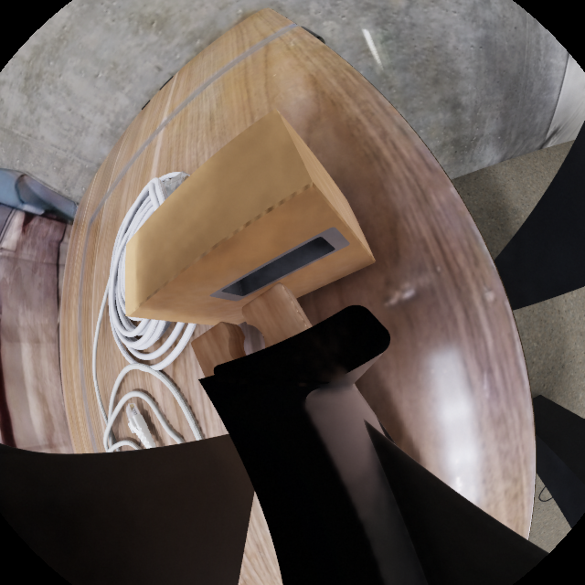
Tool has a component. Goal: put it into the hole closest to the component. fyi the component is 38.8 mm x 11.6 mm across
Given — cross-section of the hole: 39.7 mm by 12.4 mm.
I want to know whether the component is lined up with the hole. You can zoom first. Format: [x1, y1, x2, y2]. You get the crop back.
[140, 160, 400, 420]
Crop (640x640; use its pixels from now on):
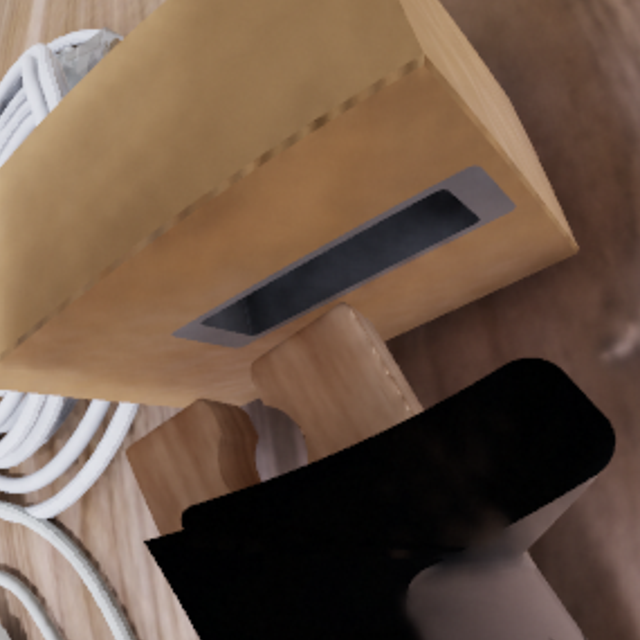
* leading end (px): (243, 384)
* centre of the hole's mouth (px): (333, 273)
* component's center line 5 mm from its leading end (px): (258, 415)
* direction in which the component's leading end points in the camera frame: [-0.48, -0.81, 0.32]
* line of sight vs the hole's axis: 66 degrees
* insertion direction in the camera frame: [-0.27, -0.91, 0.32]
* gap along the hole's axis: 0.0094 m
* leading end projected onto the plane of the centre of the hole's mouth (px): (230, 323)

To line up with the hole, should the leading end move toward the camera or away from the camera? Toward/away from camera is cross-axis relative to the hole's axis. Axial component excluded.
toward

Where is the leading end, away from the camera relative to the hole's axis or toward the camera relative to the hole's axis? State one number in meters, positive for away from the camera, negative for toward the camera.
0.0086

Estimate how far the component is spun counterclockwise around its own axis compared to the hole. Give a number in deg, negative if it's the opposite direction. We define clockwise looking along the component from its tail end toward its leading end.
-14

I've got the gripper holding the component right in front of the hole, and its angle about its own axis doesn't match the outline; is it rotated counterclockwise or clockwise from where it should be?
It's rotated 14° clockwise from where it should be.

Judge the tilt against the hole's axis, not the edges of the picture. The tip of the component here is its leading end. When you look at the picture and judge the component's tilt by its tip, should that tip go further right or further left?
The tip should go further right.

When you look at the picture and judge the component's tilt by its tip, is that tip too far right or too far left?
The tip is too far left.

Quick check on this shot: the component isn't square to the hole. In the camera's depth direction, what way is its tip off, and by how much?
Away from the camera, 3°

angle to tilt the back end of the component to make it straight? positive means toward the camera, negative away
-3°
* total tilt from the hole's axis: 14 degrees
